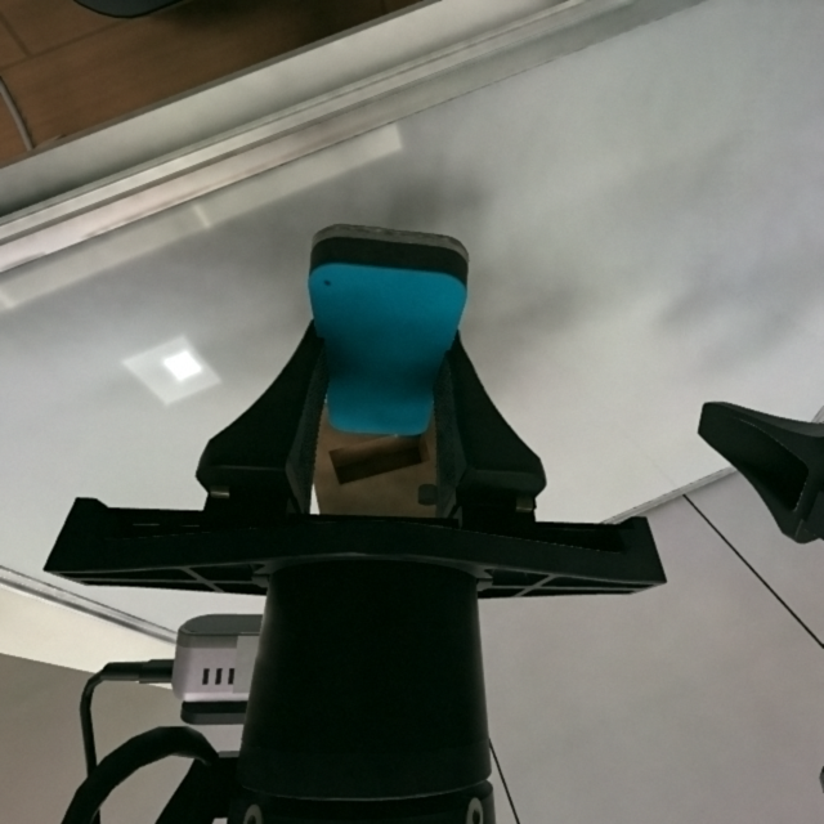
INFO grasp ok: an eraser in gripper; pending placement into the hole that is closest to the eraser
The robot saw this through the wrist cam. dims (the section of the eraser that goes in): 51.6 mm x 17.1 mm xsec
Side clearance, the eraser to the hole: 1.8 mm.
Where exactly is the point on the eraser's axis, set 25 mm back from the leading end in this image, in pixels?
[380, 395]

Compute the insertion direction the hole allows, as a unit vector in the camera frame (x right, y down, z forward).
[-0.08, 0.46, 0.89]

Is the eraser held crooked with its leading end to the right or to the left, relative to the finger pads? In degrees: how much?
0°

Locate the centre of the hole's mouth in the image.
[381, 455]

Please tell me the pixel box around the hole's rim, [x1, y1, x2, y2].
[328, 428, 429, 482]

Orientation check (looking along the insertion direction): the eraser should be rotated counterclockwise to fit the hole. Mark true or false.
True

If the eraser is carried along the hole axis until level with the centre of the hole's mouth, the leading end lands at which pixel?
[379, 435]

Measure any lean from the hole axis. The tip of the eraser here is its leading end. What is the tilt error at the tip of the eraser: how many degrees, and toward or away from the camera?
2° toward the camera

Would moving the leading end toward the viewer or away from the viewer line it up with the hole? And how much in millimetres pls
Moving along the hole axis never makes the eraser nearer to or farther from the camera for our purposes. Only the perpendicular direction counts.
12 mm toward

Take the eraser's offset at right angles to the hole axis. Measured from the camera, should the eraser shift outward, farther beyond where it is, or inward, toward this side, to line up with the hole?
Inward

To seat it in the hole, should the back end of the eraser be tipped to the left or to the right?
left

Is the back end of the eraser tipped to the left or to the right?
right

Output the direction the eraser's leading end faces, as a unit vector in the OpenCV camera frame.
[-0.10, 0.48, 0.87]

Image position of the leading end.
[379, 419]

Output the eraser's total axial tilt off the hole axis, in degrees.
2
